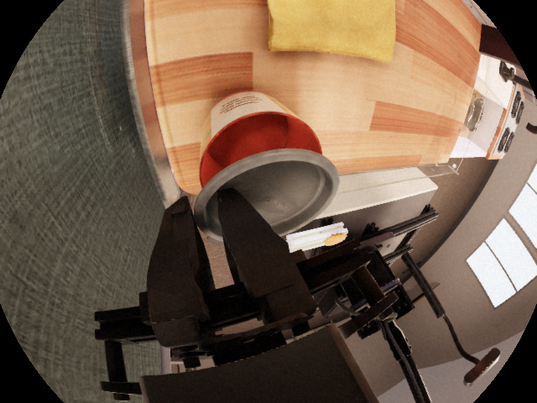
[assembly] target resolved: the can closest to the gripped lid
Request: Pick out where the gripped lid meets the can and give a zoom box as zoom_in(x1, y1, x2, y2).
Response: zoom_in(100, 30, 350, 280)
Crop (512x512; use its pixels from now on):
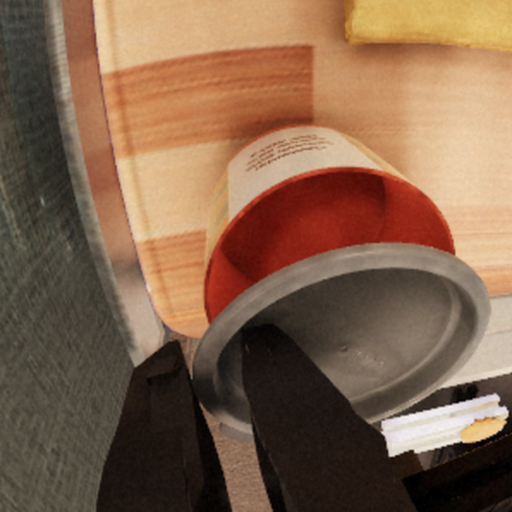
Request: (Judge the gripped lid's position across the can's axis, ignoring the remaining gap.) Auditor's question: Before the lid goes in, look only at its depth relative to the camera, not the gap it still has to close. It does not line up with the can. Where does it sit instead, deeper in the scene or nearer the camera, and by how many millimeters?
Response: Deeper in the scene, 4 mm
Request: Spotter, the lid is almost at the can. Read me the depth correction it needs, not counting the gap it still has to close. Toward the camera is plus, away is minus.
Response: +4 mm
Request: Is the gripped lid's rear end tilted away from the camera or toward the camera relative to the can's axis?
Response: away
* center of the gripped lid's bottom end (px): (342, 344)
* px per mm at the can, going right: 4.1
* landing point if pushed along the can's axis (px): (329, 311)
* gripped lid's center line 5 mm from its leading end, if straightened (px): (348, 359)
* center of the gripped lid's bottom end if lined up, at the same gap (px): (351, 328)
